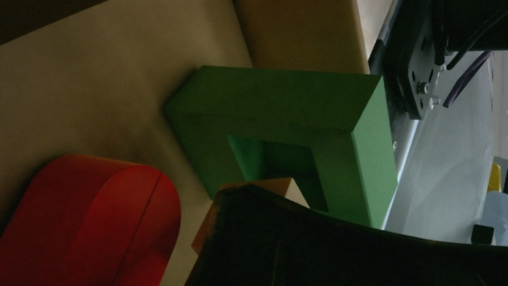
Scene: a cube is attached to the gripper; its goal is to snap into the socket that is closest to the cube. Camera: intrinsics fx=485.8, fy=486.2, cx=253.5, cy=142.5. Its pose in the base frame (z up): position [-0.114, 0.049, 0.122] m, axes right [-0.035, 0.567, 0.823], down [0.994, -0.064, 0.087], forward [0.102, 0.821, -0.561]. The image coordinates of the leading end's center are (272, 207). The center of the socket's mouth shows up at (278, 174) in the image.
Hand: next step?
Swing the cube's rear end 7° to the left and 6° away from the viewer, pivoting on its leading end. Turn it 10° clockwise, as seen from its rear end. Shift the cube 4.7 mm to the left and 2.5 mm toward the viewer. Then guide it straight in.
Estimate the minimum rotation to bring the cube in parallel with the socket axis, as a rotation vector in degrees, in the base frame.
[8, 6, 1]
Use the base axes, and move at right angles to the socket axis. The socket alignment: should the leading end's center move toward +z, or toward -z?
-z
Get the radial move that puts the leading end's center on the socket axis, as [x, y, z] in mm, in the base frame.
[-3.8, -3.0, -2.2]
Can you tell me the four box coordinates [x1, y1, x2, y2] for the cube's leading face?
[221, 176, 323, 233]
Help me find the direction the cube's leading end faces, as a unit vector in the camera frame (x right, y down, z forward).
[0.32, -0.67, 0.67]
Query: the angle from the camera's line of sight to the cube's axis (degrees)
54°
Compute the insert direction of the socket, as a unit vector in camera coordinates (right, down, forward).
[0.46, -0.67, 0.58]
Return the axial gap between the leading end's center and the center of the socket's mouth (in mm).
12.5 mm
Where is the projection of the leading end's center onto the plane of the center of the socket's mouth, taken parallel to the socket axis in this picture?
(286, 183)
